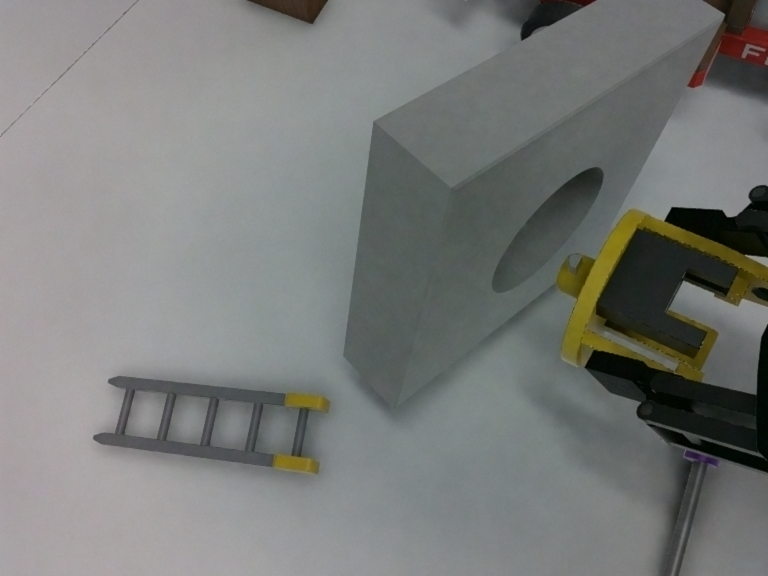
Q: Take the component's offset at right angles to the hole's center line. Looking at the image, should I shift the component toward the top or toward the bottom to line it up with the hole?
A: Shift it toward the top of the image.

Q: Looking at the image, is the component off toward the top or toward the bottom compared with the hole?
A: It's off toward the bottom of the image.

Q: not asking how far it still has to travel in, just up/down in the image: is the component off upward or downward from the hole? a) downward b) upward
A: a

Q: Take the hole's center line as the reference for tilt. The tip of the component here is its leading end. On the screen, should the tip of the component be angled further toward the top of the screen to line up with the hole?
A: Yes

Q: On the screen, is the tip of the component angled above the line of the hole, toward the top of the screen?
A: No

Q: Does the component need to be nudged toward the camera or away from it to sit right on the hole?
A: Away from it

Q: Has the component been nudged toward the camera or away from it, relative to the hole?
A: Toward it
